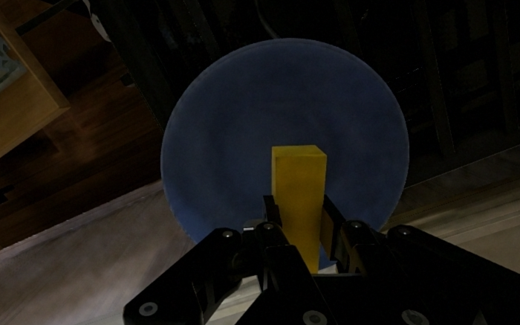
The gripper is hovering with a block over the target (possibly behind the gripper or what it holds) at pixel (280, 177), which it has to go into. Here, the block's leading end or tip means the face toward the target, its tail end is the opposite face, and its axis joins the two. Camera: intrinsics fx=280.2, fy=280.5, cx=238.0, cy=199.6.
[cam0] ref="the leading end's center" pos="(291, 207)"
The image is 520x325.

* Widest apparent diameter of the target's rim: 245 px
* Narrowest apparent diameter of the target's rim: 228 px
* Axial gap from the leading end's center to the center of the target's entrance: 20.0 mm
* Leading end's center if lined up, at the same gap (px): (283, 187)
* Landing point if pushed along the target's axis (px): (288, 196)
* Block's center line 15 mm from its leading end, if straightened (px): (294, 218)
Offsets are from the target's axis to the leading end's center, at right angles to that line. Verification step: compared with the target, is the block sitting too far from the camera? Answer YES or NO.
YES
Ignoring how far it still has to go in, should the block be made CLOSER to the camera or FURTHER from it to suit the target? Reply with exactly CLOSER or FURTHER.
CLOSER
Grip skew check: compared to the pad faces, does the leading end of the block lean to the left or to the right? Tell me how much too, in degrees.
2 degrees right
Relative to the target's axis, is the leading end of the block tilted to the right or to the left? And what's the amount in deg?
1 degree left
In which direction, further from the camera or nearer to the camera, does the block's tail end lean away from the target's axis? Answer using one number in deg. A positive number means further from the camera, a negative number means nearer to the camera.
-1
